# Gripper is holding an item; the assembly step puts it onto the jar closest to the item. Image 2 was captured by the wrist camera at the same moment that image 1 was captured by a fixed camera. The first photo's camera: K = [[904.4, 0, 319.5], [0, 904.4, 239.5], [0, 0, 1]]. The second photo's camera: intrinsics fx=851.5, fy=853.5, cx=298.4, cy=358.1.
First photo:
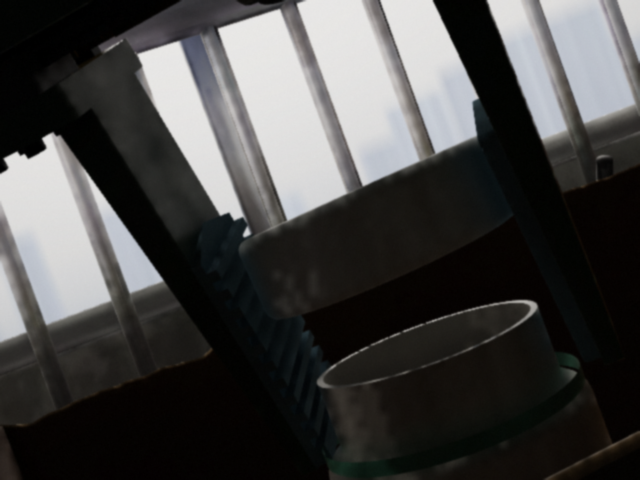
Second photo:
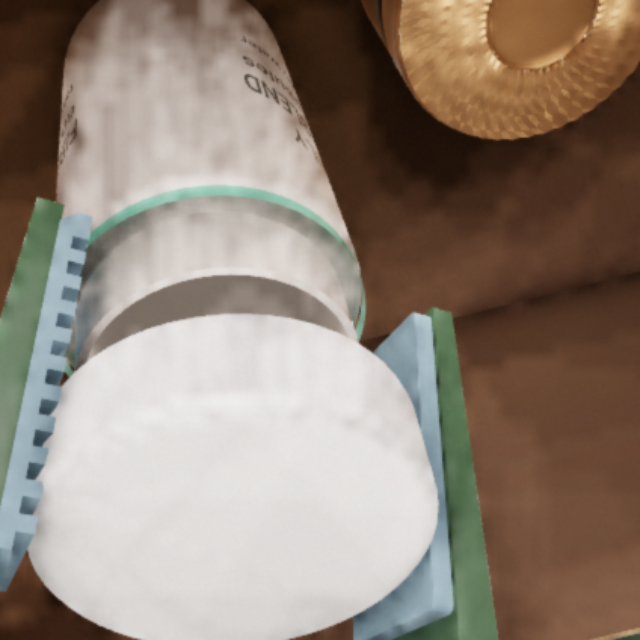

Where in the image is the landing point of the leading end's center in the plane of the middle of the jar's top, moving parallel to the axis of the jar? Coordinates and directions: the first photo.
(421,341)
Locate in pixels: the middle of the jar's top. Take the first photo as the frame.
(425,342)
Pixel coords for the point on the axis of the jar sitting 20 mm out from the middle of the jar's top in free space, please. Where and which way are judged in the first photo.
(387,241)
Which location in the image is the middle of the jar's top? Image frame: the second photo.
(221,382)
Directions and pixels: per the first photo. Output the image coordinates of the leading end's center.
(393,265)
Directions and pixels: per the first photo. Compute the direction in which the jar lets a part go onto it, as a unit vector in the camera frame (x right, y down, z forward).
[0.35, 0.94, 0.03]
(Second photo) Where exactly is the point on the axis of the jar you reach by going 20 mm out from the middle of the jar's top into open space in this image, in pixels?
(238,487)
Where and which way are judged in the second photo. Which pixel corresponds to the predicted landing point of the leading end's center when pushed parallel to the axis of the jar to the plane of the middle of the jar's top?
(219,373)
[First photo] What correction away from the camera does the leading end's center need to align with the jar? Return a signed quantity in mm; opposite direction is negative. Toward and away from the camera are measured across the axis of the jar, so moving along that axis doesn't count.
-1.8
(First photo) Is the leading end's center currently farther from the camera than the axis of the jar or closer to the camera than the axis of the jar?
farther
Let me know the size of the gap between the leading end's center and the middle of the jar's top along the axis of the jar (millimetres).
15.3 mm
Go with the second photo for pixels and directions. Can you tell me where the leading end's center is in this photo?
(231,451)
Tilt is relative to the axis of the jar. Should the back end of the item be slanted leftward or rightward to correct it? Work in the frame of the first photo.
It should be slanted rightward.
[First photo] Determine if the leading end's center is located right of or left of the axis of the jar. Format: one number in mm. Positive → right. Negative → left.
-0.6
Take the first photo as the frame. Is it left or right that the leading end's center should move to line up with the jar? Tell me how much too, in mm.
right, 0.6 mm
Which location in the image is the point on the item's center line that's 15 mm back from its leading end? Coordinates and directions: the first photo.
(360,191)
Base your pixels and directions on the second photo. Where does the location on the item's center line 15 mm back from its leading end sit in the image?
(237,543)
